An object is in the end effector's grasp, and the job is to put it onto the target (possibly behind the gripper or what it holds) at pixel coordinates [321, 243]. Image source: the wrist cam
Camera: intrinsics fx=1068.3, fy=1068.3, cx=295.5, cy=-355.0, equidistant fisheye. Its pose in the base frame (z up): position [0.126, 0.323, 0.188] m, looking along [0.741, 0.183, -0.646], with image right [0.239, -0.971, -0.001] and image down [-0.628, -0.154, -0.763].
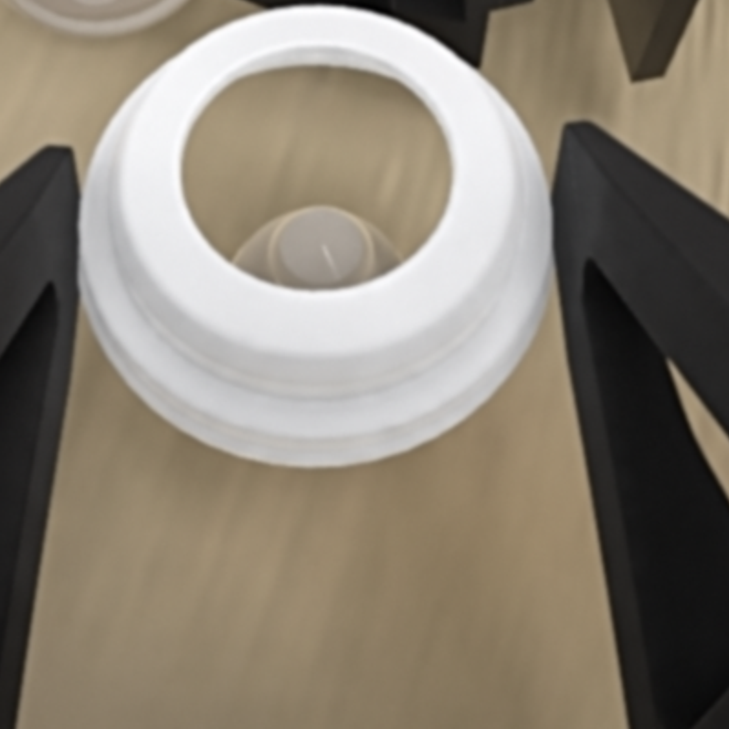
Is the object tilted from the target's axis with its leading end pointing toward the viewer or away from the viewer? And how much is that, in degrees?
0.8° toward
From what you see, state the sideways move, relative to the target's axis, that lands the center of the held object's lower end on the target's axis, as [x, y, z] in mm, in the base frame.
[1.8, -0.4, 0.0]
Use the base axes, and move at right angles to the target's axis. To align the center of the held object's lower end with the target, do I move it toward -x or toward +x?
+x
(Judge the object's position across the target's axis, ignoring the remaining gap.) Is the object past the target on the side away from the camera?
No
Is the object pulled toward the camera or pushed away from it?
pulled
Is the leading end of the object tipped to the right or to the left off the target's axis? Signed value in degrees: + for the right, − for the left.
0.2
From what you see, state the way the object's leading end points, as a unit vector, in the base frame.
[-0.01, -0.01, -1.00]
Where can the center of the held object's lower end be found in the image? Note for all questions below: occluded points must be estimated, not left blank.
(315, 242)
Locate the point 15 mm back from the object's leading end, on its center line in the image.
(316, 195)
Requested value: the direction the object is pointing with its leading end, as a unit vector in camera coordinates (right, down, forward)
[0.00, 0.77, 0.64]
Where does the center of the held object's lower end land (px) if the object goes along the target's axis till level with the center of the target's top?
(314, 256)
